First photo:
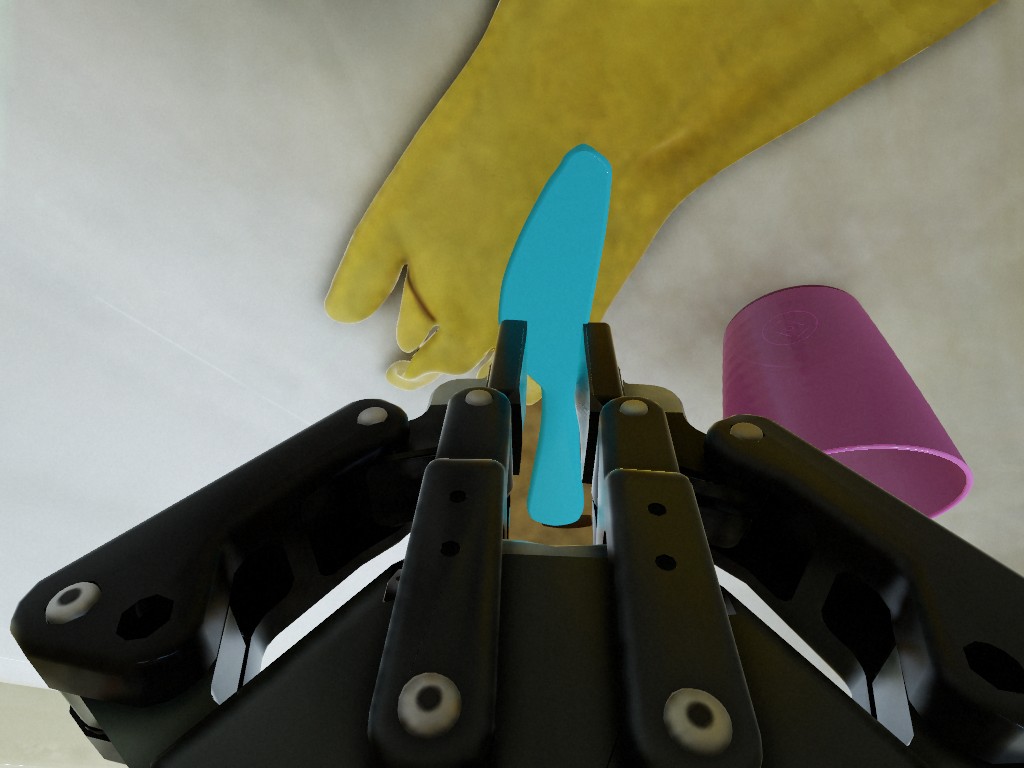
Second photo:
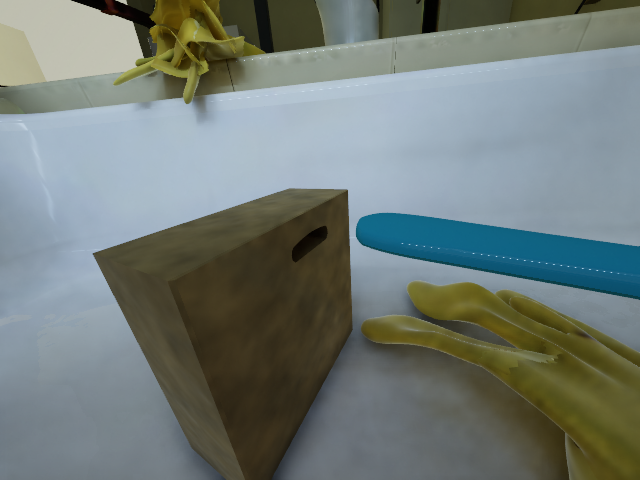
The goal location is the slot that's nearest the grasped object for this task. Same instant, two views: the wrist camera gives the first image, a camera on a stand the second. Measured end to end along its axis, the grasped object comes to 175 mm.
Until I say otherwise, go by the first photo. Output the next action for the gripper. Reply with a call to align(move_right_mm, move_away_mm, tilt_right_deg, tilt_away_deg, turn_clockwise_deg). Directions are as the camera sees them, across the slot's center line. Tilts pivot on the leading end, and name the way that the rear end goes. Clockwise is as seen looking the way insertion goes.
align(5.5, 5.4, -8, 2, 0)
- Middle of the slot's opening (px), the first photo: (566, 521)
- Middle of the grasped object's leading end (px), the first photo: (553, 520)
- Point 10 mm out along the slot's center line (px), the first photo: (564, 512)
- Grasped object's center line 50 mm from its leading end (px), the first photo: (556, 467)
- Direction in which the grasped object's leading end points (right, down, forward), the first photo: [0.04, 0.59, 0.81]
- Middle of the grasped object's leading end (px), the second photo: (360, 223)
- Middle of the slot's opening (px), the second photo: (311, 240)
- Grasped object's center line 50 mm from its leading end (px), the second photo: (588, 258)
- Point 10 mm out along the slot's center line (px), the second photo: (337, 244)
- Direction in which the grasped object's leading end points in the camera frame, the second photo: [-0.79, -0.17, 0.58]
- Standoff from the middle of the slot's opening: 17.1 mm
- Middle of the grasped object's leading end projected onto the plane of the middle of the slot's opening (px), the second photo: (315, 219)
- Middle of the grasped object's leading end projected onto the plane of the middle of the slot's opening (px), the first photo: (558, 535)
